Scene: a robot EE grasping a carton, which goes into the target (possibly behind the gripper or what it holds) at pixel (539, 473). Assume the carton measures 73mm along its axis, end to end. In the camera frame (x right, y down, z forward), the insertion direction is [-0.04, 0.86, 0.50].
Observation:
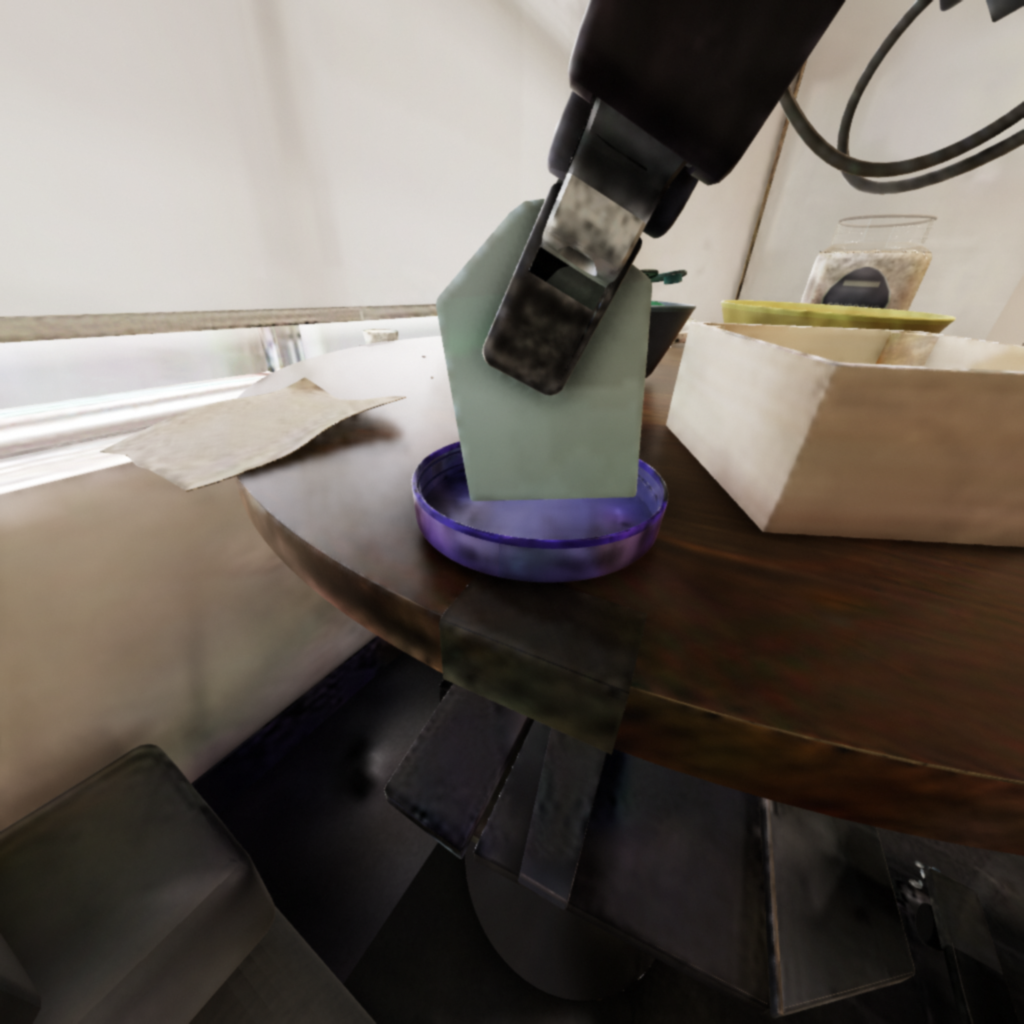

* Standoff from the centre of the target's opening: 0.7 cm
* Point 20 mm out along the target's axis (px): (543, 422)
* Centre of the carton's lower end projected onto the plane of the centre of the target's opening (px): (553, 485)
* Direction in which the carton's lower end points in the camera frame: [0.09, 0.86, 0.50]
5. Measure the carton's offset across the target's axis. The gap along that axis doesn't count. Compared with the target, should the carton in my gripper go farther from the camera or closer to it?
It should go farther from the camera.
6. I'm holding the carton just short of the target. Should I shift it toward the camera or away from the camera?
I should shift it away from the camera.
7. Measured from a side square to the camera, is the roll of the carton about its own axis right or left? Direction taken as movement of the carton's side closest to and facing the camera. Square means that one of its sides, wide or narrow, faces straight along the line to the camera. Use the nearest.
Left
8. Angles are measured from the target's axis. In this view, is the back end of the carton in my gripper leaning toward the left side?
Yes
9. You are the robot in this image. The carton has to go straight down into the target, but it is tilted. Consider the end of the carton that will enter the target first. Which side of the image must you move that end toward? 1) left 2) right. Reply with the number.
1
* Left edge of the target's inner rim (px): (421, 464)
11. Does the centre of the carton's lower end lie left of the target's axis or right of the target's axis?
Right
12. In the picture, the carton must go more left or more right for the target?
More left
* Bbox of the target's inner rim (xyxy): [416, 434, 663, 541]
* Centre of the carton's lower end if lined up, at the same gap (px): (540, 455)
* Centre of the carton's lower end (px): (555, 466)
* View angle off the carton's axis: 66°
